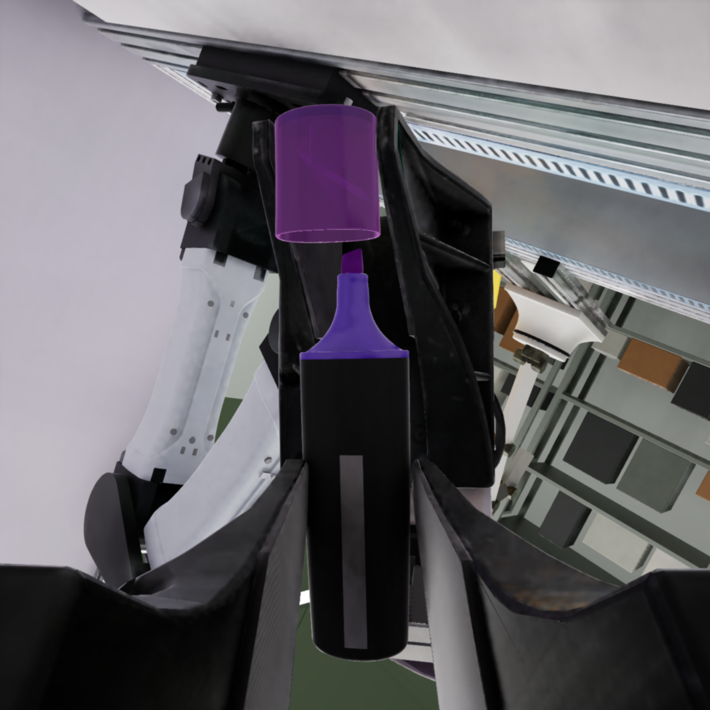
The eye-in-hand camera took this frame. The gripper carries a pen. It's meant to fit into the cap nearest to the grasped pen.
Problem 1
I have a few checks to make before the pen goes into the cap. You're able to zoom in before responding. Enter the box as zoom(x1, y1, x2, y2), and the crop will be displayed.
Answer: zoom(180, 150, 450, 420)
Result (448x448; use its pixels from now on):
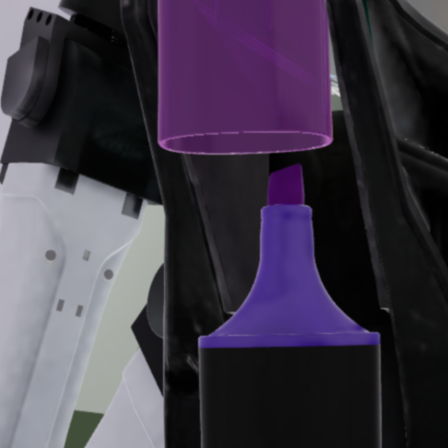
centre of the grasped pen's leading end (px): [286, 164]
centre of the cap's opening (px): [245, 143]
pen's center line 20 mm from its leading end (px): [288, 295]
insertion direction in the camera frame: [-0.02, -1.00, 0.00]
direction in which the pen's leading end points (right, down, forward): [-0.02, -1.00, 0.00]
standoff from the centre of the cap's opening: 3.8 mm
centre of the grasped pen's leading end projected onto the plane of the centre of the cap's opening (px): [285, 138]
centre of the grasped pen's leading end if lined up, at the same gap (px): [246, 168]

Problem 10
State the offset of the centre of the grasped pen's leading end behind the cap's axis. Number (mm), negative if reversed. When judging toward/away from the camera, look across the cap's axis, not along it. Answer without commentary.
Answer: -2.9

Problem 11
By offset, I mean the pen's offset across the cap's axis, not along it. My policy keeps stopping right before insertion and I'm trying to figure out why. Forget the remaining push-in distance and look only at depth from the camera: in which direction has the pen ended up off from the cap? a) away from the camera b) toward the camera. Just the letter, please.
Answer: b
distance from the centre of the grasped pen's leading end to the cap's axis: 6.8 mm
